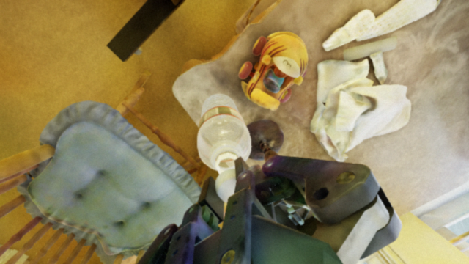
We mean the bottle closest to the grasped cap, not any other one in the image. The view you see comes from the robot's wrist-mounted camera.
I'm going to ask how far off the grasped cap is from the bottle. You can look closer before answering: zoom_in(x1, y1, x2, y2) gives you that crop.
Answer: zoom_in(170, 130, 270, 230)
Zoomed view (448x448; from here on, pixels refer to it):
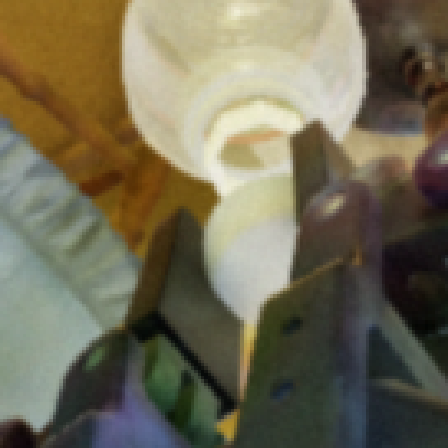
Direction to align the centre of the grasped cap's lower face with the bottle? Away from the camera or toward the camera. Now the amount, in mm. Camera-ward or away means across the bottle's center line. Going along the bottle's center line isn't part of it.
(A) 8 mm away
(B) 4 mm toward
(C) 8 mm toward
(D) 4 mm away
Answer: B
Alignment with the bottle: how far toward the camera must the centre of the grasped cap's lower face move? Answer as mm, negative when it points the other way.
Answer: 4
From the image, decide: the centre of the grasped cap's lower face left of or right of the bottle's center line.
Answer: right
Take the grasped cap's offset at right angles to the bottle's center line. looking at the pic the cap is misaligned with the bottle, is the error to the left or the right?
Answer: to the right
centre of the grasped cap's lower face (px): (277, 235)
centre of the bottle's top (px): (260, 164)
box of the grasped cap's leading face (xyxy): [203, 173, 350, 293]
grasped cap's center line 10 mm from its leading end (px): (284, 270)
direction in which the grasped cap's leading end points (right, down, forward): [-0.13, -0.39, 0.91]
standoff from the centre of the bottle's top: 19 mm
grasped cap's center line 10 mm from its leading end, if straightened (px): (283, 271)
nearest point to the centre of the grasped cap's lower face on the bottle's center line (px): (269, 221)
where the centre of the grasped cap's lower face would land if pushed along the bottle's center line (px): (268, 177)
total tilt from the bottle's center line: 1 deg
